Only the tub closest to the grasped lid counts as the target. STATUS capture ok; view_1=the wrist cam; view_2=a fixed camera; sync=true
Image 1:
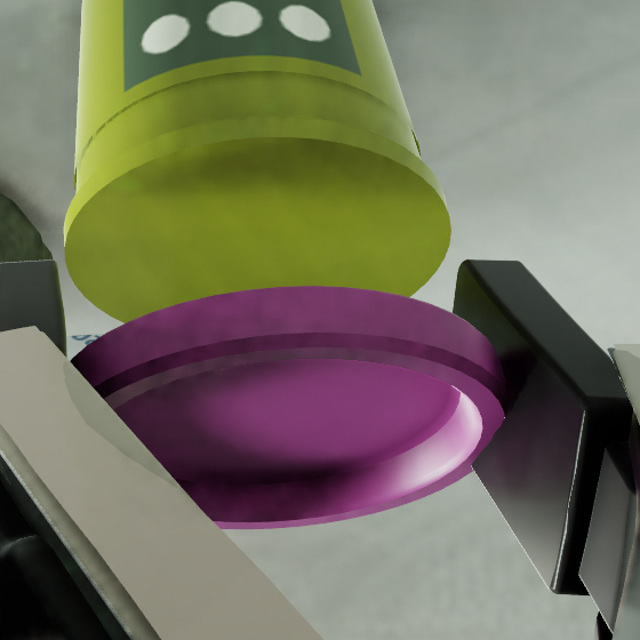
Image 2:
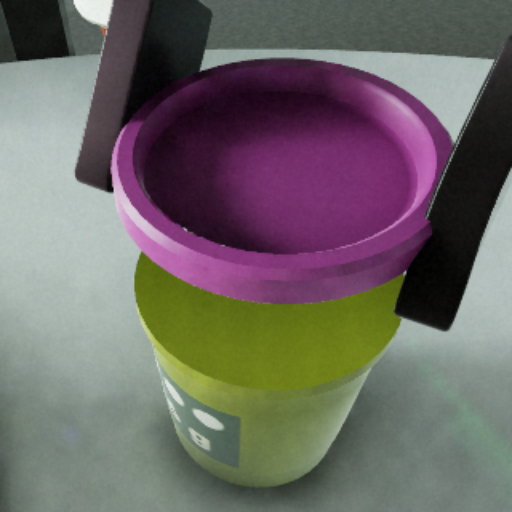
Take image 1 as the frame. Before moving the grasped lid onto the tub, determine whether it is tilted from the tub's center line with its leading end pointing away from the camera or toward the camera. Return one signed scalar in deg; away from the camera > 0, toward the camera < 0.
-1

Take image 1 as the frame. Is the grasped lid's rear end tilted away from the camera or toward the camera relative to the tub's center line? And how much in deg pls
away, 1 degree

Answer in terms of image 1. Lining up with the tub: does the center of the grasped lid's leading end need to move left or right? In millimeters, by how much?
left, 0.4 mm
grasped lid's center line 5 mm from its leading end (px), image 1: [276, 438]
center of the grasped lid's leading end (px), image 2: [273, 176]
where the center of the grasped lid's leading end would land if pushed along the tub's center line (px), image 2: [269, 264]
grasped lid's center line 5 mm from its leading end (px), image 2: [275, 151]
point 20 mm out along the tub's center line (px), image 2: [267, 186]
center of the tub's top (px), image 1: [256, 252]
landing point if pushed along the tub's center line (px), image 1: [258, 242]
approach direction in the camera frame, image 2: [0.13, 0.72, 0.68]
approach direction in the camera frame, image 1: [0.00, -0.81, 0.58]
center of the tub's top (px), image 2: [264, 272]
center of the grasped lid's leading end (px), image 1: [272, 396]
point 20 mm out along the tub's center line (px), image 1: [269, 402]

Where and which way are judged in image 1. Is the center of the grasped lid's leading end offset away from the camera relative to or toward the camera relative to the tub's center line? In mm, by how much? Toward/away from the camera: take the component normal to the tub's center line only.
toward, 2.2 mm

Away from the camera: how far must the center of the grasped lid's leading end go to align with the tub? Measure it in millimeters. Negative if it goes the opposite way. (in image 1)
+2.2

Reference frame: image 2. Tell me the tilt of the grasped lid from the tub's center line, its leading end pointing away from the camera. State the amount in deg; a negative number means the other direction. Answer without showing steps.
+2

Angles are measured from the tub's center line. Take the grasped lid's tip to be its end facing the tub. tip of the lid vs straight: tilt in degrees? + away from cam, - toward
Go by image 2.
+2°
